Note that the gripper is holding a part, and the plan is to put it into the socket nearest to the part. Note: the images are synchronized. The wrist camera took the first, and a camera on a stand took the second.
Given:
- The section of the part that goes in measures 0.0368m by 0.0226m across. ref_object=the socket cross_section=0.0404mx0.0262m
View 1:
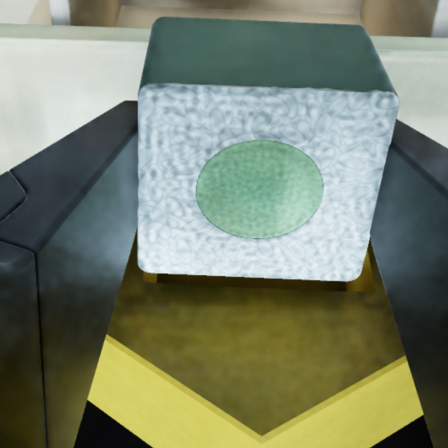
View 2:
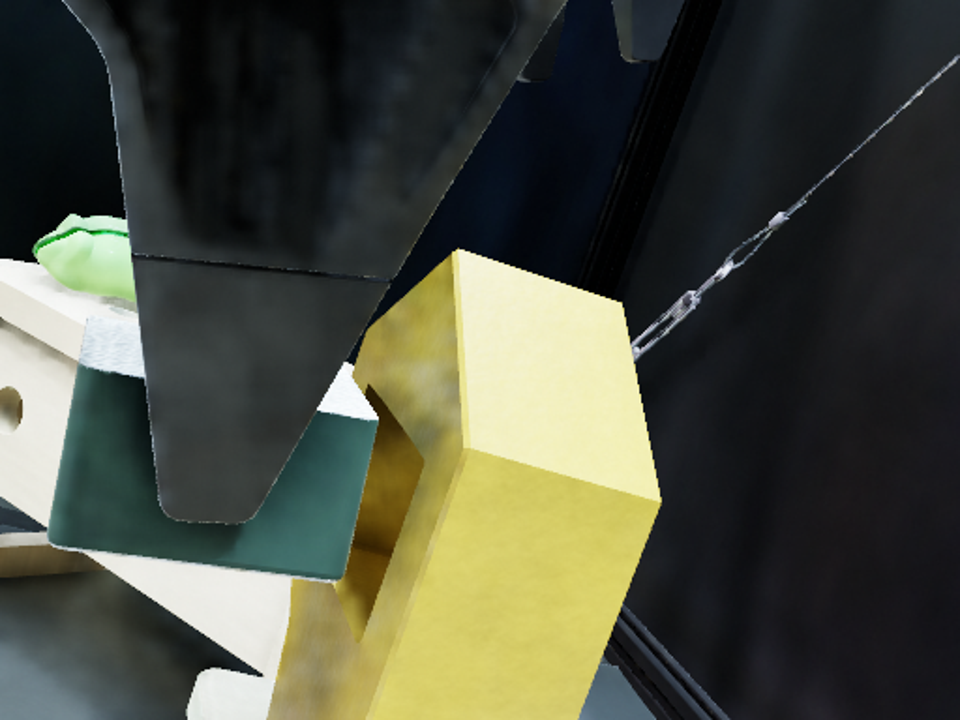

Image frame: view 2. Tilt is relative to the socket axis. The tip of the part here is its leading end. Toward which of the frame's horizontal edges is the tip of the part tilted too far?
Toward the top edge
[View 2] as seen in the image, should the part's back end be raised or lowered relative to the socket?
it should be raised.
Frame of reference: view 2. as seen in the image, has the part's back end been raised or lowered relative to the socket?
it's been lowered.
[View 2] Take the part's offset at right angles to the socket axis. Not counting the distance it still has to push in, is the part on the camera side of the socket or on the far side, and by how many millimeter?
On the camera side, 3.5 mm.
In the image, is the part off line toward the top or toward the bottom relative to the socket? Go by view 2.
Toward the top
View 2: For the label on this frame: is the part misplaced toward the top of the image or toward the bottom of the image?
Top
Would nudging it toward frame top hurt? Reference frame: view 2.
Yes
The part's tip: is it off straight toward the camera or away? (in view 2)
Toward, by 3.0°.
